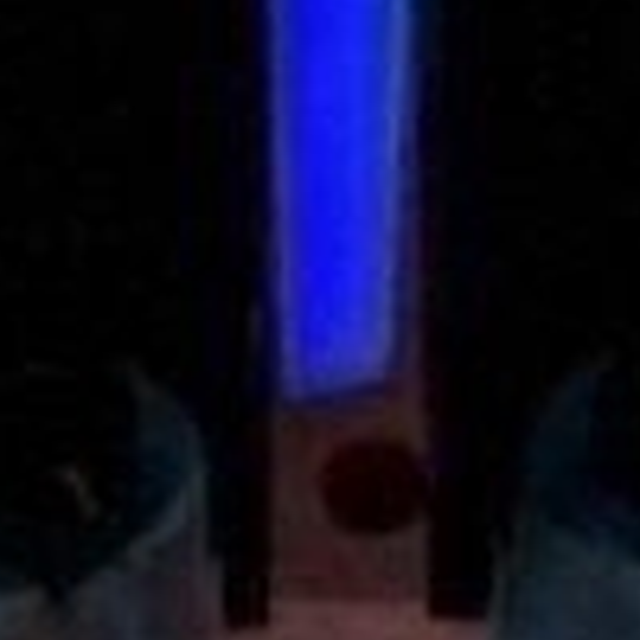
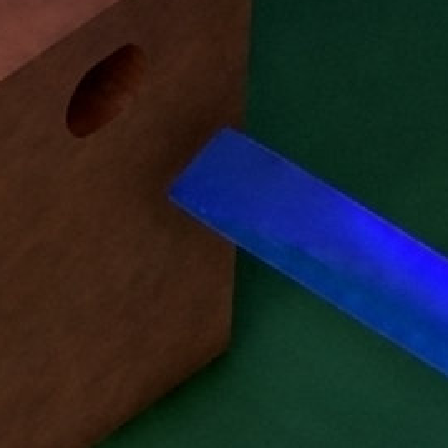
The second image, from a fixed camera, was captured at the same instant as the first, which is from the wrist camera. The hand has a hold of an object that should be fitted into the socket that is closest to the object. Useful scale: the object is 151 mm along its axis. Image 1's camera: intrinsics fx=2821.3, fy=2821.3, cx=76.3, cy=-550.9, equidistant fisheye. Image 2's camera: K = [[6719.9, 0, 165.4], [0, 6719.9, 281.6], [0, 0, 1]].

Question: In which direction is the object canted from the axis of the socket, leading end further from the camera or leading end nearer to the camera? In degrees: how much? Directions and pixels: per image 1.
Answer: further, 2 deg
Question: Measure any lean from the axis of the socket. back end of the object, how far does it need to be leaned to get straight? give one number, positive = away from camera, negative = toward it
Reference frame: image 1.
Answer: +2°
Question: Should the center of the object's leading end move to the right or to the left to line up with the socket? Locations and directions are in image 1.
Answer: right
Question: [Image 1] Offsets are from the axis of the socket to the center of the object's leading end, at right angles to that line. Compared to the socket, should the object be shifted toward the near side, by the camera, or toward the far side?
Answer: Toward the near side, 4.8 mm.
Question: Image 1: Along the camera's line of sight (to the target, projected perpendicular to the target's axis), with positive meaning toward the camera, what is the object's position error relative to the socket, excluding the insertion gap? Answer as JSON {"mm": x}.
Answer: {"mm": -4.8}
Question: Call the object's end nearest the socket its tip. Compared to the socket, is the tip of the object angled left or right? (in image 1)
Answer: Right.
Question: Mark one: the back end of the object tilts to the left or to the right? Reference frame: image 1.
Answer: left
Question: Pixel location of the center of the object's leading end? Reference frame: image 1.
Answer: (335, 385)
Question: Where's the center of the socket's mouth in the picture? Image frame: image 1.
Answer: (374, 485)
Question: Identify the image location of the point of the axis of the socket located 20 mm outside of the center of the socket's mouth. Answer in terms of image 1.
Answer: (407, 396)
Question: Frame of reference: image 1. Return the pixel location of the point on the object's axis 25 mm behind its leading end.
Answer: (336, 260)
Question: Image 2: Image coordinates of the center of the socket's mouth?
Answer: (106, 90)
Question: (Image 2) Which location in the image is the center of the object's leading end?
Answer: (195, 160)
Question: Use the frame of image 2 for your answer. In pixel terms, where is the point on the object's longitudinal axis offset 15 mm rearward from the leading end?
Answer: (332, 245)
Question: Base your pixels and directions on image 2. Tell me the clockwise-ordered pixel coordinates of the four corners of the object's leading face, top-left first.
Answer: (224, 122), (226, 130), (166, 199), (164, 191)
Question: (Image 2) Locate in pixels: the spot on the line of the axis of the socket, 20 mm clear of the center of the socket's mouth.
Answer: (271, 220)
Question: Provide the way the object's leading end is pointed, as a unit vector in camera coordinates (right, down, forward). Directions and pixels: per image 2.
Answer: [-0.77, -0.49, 0.40]
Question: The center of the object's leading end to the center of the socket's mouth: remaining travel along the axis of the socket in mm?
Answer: 6.9 mm
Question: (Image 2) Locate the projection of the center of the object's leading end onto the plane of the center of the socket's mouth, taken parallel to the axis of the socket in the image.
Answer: (139, 117)
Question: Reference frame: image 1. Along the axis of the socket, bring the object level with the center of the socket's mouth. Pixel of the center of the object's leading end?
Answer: (325, 415)
